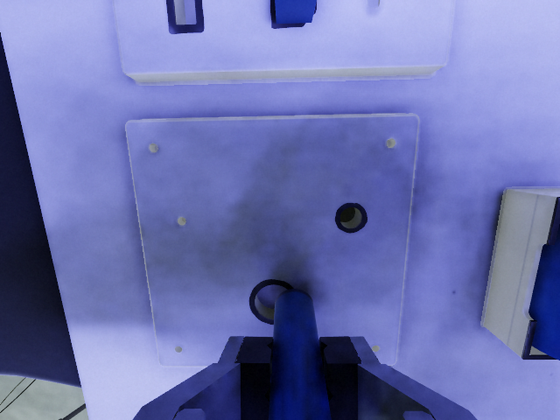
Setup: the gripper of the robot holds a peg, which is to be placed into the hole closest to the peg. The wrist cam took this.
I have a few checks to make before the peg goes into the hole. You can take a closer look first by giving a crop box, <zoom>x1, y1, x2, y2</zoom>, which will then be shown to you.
<zoom>200, 190, 430, 420</zoom>
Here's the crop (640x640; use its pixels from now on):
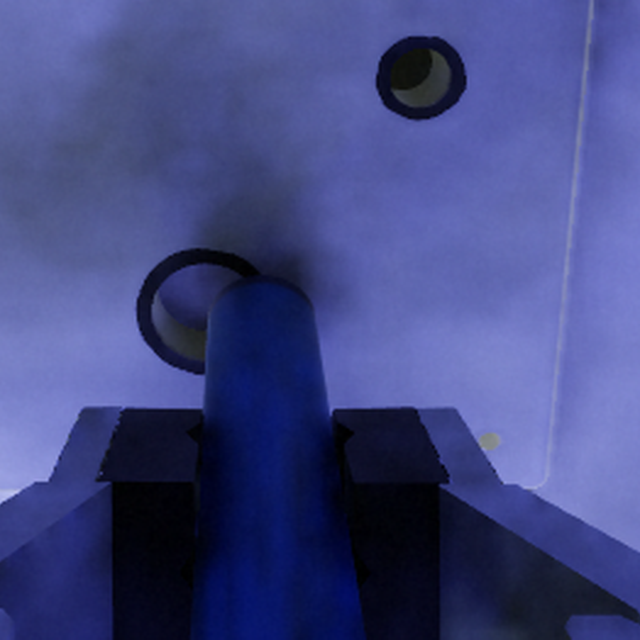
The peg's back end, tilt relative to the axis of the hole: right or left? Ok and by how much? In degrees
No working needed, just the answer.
0°
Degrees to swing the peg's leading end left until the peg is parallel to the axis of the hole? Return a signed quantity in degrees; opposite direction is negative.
0
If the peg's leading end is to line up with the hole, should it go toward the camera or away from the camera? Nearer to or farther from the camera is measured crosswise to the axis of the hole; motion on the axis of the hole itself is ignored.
Away
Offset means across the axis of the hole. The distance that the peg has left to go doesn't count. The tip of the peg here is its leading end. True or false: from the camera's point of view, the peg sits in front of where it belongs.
True
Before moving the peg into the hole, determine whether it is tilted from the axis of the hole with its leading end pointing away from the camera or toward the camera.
Toward
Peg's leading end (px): (261, 317)
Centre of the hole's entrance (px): (206, 313)
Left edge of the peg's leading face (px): (208, 316)
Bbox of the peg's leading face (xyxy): [208, 273, 314, 359]
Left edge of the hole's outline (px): (151, 313)
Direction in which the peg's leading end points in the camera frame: [0.02, -0.34, 0.94]
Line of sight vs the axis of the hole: 33°
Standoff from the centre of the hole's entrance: 3 mm
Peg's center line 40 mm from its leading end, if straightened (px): (278, 562)
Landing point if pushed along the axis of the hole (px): (260, 306)
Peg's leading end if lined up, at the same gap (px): (205, 324)
